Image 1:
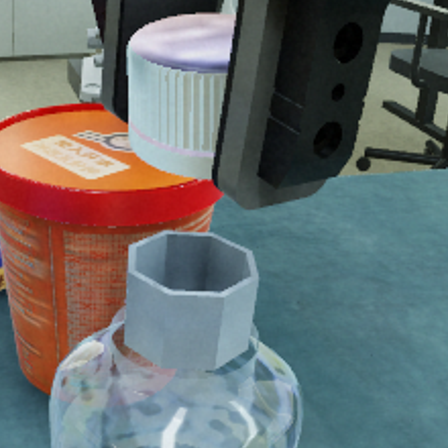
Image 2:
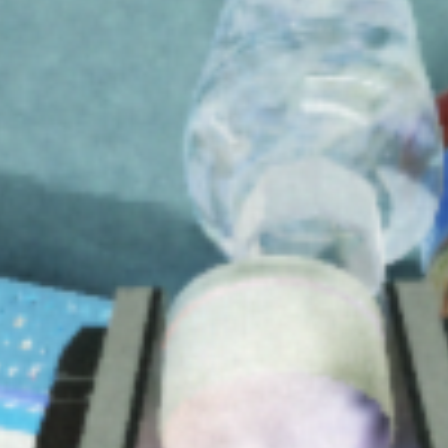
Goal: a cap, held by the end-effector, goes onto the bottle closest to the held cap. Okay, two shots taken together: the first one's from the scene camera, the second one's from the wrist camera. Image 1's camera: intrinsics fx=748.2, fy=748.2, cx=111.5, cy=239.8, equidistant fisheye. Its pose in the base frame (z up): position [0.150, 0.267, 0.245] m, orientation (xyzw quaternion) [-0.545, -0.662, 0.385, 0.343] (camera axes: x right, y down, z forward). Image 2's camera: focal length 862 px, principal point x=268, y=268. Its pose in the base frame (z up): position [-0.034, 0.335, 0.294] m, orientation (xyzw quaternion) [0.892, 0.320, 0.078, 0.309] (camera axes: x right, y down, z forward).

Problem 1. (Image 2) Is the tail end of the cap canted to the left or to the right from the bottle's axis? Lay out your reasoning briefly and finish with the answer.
Leading end at x=274, y=332
20 mm back along its center line: x=277, y=445
If it were straight, that would be at x=266, y=432
The difference has a component of 12.0 px to the right
At about 7.56 px/mm, that's 12.0 / 7.56 = 1.6 mm
Its tail end leans asin(1.6 / 20) = 5° that way, so its leading end points to the left
Answer: Right
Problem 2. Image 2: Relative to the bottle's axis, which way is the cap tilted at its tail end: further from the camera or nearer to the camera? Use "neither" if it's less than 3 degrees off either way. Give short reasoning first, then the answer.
Leading end at x=274, y=332
20 mm back along its center line: x=277, y=445
If it were straight, that would be at x=266, y=432
The difference has a component of 13.4 px further from the camera
At about 5.12 px/mm, that's 13.4 / 5.12 = 2.6 mm
Its tail end leans asin(2.6 / 20) = 7° that way, so its leading end points nearer to the camera
Answer: Further
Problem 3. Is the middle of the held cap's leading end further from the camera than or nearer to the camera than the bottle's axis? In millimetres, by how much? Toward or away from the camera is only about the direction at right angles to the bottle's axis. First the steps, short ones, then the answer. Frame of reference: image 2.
Image 2: leading end at x=274, y=332, bottle at x=309, y=271
Image 1: leading end at x=213, y=137, bottle at x=192, y=261
Let g be the gap along the axis, d the offset away from image 2's camera, and s the offset to the right in image 2
s ≈ -5.2 mm
In image 2 it looks 9.2 mm out along the axis: 0.6 g + 0.8 d + 0.02 s = 9.2
In image 1 it looks 23.9 mm out along the axis: 0.87 g - 0.28 d - 0.4 s = 23.9
Solving: g = 23.2 mm, d = -5.8 mm
Answer: Nearer, 5.8 mm
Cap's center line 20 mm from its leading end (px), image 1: x=215, y=39
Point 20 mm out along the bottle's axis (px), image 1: x=201, y=166
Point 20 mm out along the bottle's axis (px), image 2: x=307, y=348
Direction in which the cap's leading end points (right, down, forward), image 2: [-0.02, -0.70, 0.71]
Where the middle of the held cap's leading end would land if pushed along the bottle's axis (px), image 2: x=281, y=242
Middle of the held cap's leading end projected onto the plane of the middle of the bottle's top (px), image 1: x=202, y=244
